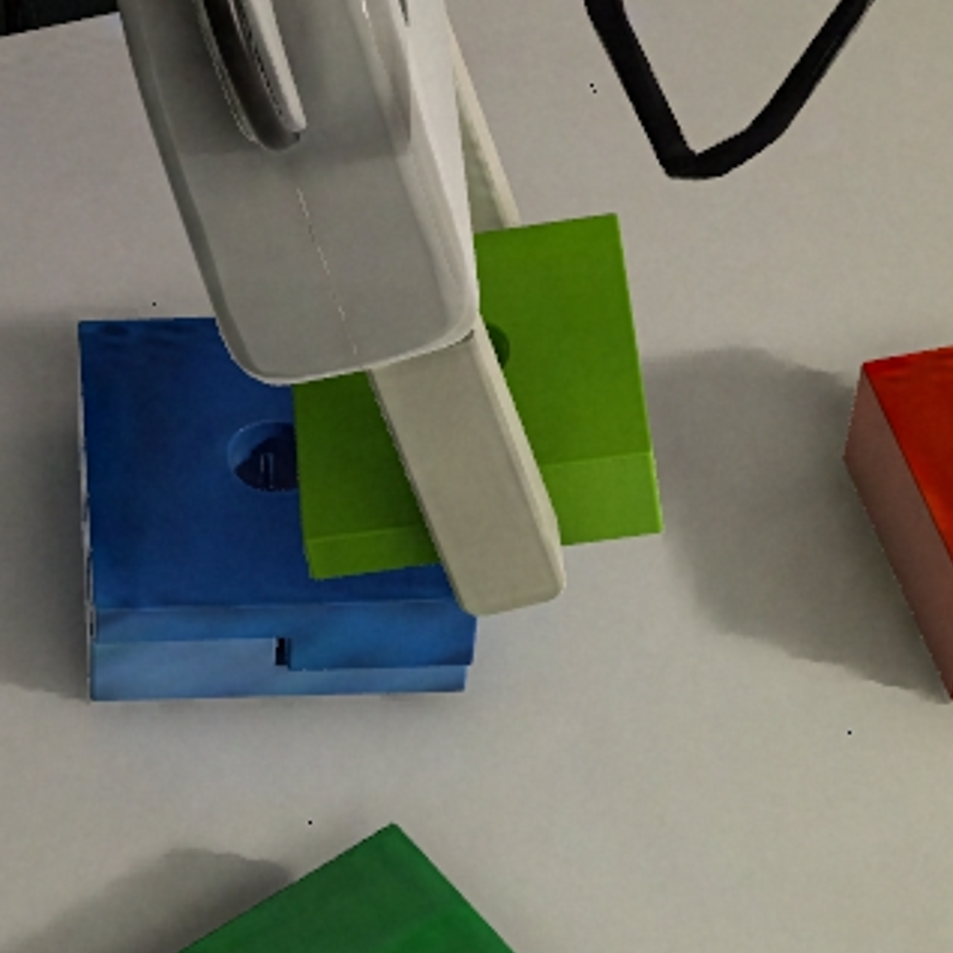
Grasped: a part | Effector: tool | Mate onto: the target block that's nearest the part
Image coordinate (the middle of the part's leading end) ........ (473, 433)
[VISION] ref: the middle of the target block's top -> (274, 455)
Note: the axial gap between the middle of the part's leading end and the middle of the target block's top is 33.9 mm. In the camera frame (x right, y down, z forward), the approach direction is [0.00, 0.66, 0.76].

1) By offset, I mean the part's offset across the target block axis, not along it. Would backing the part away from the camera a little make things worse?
No

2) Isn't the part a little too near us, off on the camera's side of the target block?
Yes

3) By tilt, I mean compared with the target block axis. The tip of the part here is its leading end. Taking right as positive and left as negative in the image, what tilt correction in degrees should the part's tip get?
-11°

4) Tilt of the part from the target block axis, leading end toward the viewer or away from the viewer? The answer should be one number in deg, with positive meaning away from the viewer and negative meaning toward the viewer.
-4

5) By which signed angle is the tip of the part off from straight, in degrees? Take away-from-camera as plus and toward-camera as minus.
-4°

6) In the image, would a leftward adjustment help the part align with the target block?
Yes

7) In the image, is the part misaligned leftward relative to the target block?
No

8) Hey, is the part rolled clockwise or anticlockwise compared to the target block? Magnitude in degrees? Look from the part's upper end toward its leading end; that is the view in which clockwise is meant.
Clockwise, 1°

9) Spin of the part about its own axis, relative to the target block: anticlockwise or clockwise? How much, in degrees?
Clockwise, 1°

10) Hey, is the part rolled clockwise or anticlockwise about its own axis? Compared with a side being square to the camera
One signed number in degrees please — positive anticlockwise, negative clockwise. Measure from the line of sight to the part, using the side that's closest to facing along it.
-3
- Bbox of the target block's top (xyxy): [76, 307, 483, 612]
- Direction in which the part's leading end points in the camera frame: [0.19, 0.71, 0.68]
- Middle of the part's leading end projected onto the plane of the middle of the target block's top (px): (460, 554)
